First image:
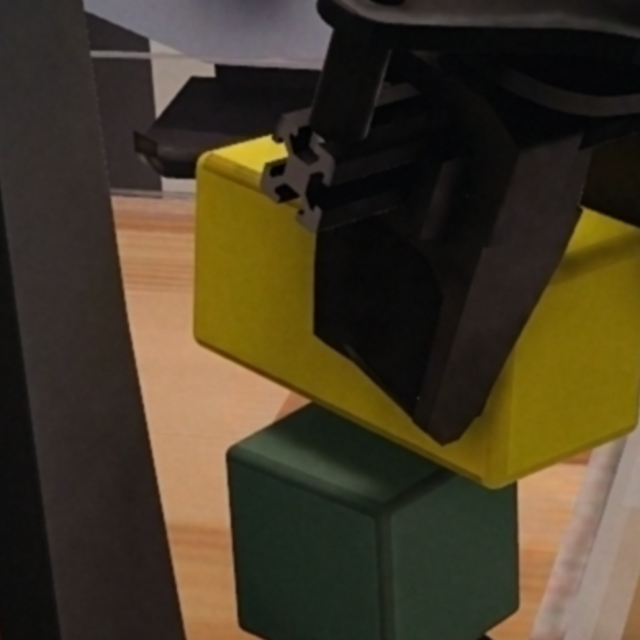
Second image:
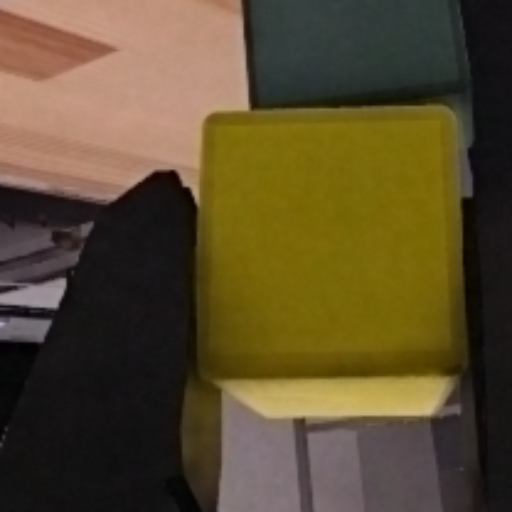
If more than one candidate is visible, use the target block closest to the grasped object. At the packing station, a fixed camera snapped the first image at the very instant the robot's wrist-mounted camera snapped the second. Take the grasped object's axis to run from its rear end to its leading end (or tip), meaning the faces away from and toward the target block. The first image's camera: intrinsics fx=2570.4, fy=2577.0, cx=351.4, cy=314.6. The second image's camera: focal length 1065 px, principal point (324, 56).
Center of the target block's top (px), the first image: (370, 436)
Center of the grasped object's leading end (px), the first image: (408, 389)
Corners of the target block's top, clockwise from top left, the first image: (219, 446), (360, 369), (521, 426), (382, 511)
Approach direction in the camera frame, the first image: [0.05, 0.90, 0.43]
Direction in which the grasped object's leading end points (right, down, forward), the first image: [-0.04, 0.92, 0.39]
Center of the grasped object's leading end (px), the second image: (338, 177)
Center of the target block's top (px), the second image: (370, 135)
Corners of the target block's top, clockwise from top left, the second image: (247, 120), (473, 88), (475, 149), (287, 175)
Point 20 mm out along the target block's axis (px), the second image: (388, 278)
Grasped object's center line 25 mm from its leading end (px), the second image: (341, 367)
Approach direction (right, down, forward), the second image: [-0.10, -0.93, 0.36]
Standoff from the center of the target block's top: 6.1 mm
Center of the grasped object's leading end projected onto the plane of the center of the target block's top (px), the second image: (333, 135)
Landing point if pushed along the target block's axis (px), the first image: (409, 428)
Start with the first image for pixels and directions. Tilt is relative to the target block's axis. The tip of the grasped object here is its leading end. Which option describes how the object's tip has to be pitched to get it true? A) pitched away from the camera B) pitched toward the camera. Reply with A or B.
A
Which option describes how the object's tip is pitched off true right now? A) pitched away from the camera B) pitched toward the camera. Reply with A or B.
B
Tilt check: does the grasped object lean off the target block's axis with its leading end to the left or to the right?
Left
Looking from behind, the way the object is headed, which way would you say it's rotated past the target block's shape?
Clockwise.
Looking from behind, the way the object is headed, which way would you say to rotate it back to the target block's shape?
Counterclockwise.
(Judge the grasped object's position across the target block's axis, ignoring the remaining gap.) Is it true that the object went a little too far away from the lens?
Yes
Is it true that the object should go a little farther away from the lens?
No
